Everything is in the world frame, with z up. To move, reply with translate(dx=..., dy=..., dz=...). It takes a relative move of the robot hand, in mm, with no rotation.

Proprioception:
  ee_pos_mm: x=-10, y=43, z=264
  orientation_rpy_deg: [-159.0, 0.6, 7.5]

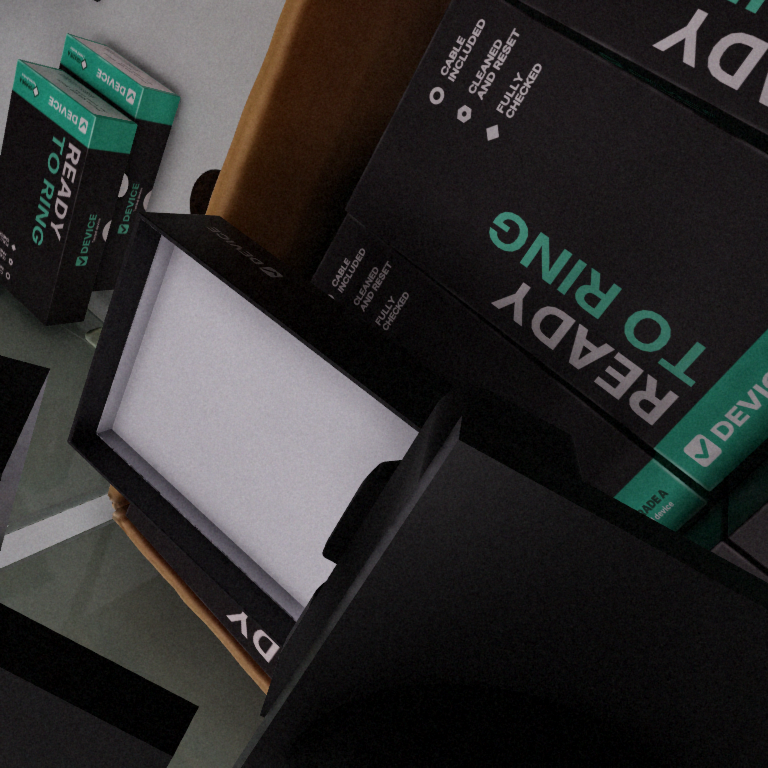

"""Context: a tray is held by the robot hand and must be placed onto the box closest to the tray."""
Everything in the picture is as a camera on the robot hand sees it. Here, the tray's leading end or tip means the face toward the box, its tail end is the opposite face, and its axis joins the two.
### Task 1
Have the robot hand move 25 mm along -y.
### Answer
translate(dx=0, dy=-25, dz=0)

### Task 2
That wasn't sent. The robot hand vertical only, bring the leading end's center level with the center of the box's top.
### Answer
translate(dx=0, dy=0, dz=-72)

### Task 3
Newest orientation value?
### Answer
[-159.0, 0.6, 7.5]
